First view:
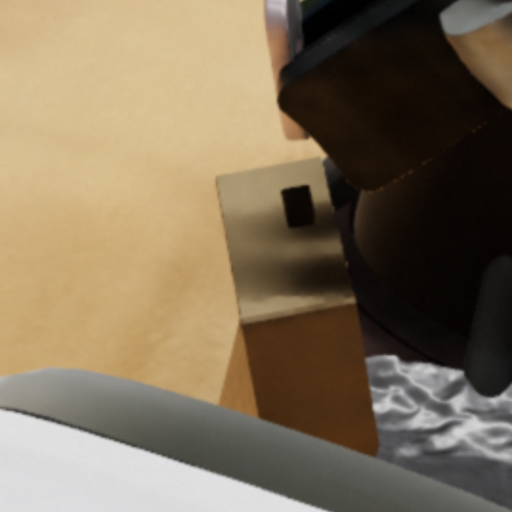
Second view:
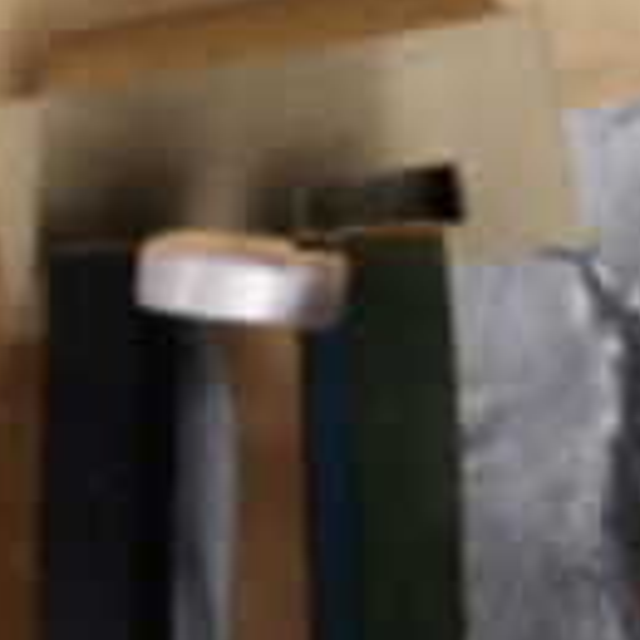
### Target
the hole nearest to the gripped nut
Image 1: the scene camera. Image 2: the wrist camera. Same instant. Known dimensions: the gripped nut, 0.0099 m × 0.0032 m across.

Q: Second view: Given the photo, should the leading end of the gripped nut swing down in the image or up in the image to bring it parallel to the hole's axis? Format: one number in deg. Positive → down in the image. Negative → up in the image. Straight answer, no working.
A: 0.4
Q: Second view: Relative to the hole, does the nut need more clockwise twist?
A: No.
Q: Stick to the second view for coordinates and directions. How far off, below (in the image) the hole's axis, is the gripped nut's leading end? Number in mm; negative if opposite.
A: 3
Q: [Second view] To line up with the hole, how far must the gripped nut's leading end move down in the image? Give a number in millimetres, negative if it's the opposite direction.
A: -3
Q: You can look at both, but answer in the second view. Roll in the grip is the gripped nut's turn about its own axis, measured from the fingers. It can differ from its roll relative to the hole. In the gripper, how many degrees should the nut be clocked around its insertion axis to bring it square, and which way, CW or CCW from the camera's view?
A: 10.2° CCW
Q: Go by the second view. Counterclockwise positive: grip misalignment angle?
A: -10.2°
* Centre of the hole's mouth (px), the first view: (298, 206)
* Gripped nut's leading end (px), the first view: (301, 133)
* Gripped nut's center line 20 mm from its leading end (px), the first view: (282, 9)
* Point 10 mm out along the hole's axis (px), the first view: (288, 148)
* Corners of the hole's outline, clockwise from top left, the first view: (280, 189), (308, 184), (318, 223), (288, 229)
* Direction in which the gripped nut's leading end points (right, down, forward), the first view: [0.11, 0.85, 0.51]
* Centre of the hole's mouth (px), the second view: (381, 207)
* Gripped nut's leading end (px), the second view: (264, 264)
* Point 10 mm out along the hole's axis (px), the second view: (380, 208)
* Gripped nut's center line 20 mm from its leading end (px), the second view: (240, 283)
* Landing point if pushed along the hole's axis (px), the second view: (279, 255)
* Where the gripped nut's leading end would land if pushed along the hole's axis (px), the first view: (318, 229)
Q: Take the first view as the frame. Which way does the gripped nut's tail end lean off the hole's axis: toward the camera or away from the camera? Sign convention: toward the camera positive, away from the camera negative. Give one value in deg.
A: 0.0
